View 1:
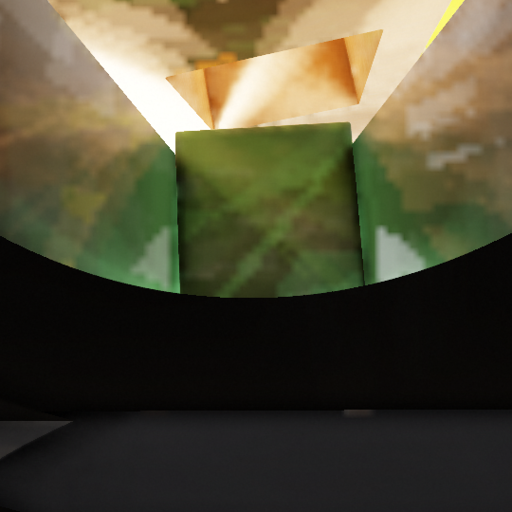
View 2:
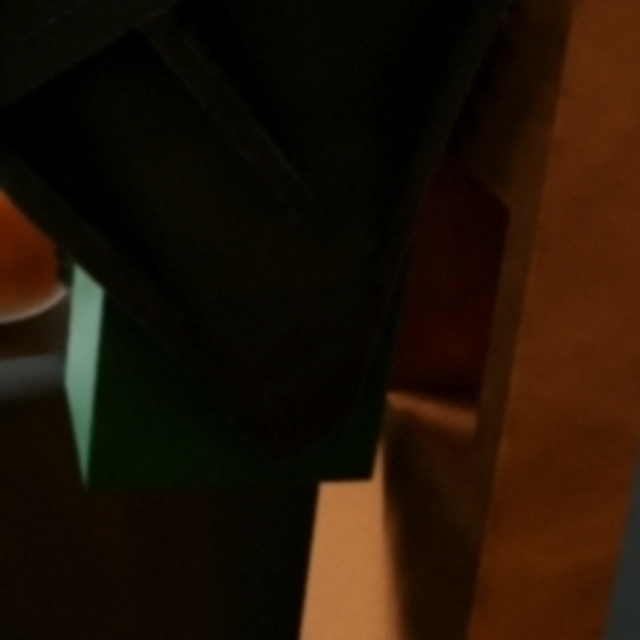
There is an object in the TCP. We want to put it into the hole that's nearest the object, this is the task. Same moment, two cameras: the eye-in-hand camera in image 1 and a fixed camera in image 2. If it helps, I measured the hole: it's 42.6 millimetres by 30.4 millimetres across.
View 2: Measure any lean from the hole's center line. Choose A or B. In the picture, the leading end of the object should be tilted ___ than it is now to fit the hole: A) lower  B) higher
B

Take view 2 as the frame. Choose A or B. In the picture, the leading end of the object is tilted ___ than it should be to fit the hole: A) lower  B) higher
A

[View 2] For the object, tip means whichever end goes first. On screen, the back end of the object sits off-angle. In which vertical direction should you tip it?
Down

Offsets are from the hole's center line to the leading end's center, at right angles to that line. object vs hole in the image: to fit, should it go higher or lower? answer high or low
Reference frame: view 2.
high

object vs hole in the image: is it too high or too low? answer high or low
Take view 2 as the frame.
low

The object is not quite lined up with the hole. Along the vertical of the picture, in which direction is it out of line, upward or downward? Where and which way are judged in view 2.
Downward

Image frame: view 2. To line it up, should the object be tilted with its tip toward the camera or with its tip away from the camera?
Tilt it 6° with its tip away from the camera.

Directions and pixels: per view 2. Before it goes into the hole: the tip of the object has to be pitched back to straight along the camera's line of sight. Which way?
Away from the lens

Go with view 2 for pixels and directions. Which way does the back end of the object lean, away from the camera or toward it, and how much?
Away from the camera, 6 degrees.

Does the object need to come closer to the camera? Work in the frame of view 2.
Yes.

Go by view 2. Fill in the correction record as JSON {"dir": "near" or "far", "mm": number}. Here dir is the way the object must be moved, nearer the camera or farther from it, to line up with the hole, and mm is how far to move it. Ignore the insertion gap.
{"dir": "near", "mm": 6.1}
